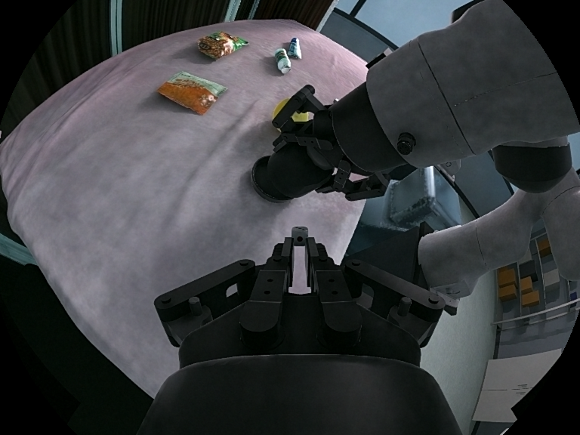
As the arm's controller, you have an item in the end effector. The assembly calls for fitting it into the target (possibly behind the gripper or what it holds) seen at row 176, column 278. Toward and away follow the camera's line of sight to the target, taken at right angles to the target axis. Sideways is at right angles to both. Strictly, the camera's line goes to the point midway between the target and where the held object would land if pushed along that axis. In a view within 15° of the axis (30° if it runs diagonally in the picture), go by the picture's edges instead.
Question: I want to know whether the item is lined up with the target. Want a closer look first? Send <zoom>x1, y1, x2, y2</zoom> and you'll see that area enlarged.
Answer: <zoom>220, 100, 350, 230</zoom>
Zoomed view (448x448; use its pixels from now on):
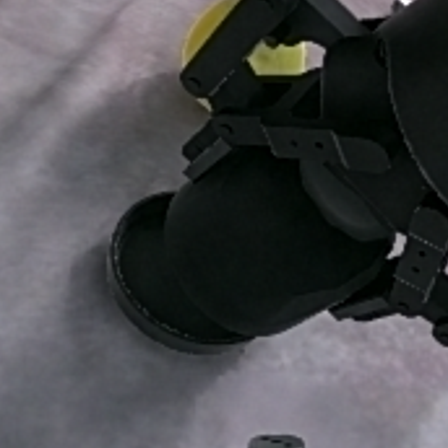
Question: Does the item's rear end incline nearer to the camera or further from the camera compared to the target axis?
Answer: Nearer
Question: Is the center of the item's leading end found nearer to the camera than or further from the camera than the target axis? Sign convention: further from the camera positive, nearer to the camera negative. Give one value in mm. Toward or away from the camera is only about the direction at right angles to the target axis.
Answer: -2.3
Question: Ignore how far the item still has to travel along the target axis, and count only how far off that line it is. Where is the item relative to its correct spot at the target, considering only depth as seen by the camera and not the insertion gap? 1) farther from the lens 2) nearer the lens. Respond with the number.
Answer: 2
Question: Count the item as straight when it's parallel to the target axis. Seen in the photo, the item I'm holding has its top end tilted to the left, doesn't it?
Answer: No
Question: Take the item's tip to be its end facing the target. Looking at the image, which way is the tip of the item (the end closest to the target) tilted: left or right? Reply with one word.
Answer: left
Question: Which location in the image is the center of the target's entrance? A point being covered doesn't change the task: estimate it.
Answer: (201, 262)
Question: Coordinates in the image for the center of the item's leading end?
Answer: (245, 250)
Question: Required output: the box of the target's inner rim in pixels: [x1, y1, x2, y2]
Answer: [116, 193, 281, 338]
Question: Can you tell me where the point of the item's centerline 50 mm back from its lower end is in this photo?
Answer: (320, 201)
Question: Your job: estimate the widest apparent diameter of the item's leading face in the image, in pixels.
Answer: 179 px
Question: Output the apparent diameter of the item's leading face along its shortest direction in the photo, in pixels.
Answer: 136 px
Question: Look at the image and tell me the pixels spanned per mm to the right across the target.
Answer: 2.2
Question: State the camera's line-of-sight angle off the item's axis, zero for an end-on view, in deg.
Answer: 41 degrees
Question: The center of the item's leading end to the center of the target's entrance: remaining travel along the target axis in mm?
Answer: 25.0 mm
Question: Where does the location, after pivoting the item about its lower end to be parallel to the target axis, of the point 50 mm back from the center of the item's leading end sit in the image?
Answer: (297, 176)
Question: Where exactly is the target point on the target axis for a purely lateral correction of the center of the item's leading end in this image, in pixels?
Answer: (221, 230)
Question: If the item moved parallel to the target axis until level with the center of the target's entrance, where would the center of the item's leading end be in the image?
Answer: (224, 281)
